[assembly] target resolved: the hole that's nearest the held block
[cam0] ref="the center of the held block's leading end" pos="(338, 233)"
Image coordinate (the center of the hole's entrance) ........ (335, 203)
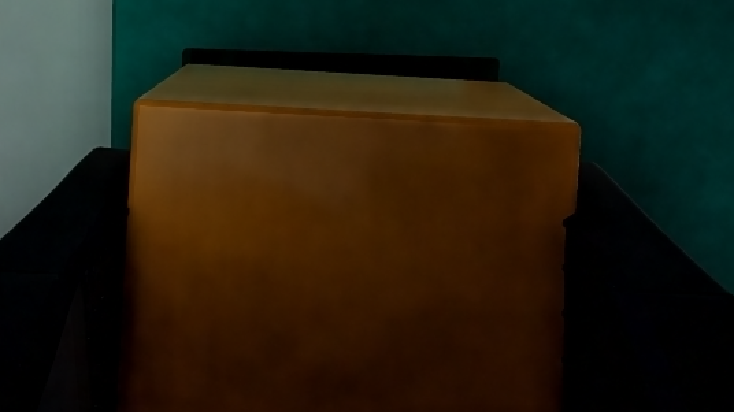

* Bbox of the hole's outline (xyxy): [175, 47, 501, 350]
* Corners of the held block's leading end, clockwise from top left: (185, 62), (511, 82), (490, 402), (167, 381)
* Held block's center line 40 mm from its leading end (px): (343, 333)
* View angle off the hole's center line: 21 deg
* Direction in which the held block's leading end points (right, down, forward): [0.02, -0.04, 1.00]

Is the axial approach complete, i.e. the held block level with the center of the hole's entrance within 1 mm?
No
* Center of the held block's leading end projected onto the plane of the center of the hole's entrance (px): (333, 206)

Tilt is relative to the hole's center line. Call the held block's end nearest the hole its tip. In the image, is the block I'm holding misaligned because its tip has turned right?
Yes

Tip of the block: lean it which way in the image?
Left

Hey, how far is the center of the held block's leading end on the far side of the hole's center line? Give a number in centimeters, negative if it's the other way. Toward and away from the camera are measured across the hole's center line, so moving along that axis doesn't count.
+0.03

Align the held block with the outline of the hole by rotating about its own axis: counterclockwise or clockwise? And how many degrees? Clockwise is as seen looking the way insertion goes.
Counterclockwise, 1 deg

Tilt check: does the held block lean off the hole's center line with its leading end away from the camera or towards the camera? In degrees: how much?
Away, 10 deg

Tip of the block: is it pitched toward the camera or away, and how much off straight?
Away, 10°

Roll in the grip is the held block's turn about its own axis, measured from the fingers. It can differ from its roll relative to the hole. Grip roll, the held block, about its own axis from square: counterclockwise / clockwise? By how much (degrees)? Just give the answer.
Clockwise, 1 deg
